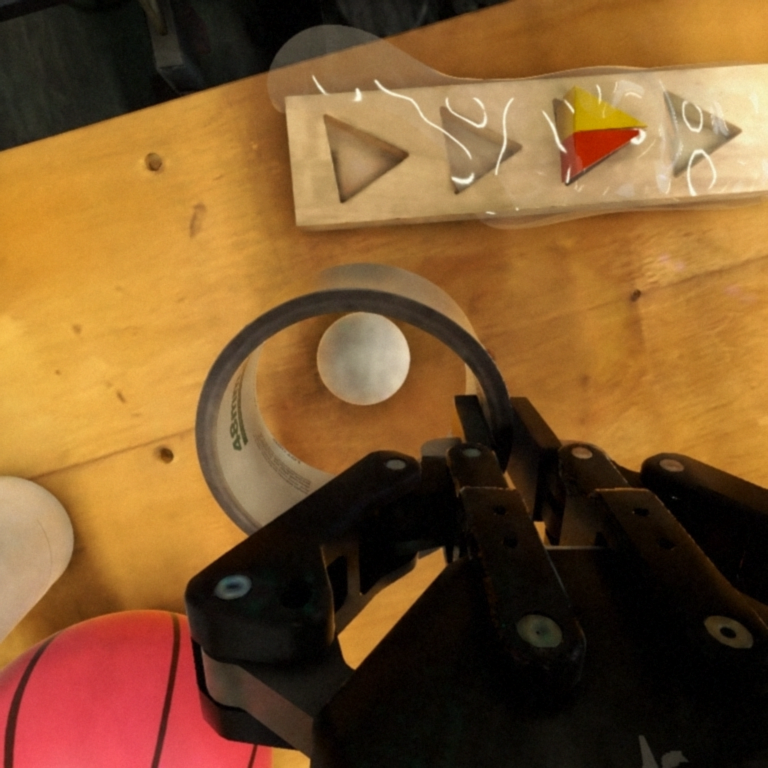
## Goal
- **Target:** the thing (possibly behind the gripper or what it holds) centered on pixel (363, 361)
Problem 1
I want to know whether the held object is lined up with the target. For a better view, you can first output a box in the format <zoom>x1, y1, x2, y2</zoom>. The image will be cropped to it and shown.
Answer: <zoom>110, 180, 500, 570</zoom>
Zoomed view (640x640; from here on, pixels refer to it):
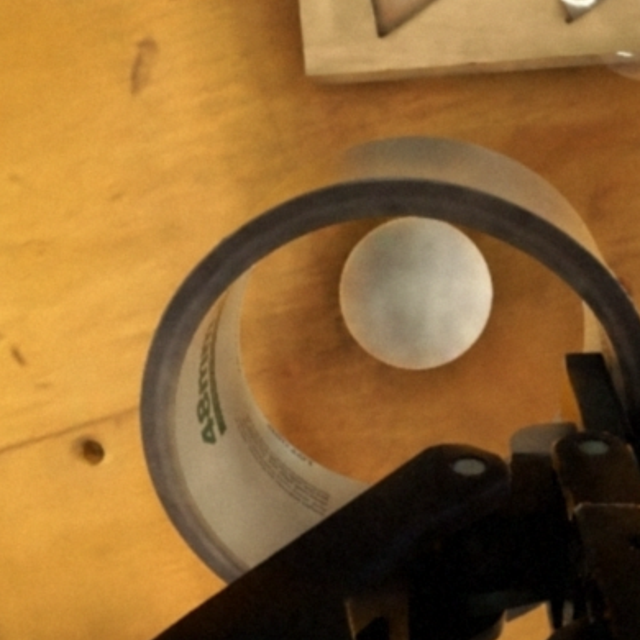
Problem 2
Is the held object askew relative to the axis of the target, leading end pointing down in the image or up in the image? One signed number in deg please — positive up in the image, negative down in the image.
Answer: 14
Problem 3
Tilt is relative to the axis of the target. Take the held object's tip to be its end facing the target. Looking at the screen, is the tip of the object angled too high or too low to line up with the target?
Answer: Too high
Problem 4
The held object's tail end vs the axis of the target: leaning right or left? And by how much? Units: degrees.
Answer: left, 3°
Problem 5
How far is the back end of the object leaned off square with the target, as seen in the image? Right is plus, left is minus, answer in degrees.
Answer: -3°
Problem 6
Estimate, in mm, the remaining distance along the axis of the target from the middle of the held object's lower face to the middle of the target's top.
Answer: Hard to tell when looking along the axis: probably 4 to 26 mm. A look from the side would help.
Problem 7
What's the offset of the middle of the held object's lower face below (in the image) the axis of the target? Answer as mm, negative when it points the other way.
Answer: 7.3
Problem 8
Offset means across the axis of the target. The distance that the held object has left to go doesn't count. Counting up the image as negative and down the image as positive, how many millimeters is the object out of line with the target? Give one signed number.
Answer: +7.3 mm
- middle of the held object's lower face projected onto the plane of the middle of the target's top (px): (408,328)
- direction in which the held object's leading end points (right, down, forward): [0.01, -0.35, 0.94]
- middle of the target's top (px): (416,298)
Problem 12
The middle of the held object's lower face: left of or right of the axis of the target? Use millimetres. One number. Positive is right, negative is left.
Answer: -1.9
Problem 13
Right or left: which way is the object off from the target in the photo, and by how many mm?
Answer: Left, 1.9 mm
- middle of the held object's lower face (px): (408,335)
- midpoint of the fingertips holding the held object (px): (621,397)
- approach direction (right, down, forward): [-0.05, -0.11, 0.99]
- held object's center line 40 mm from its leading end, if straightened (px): (409,359)
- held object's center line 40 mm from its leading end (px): (396,410)
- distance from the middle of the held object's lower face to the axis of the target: 7.5 mm
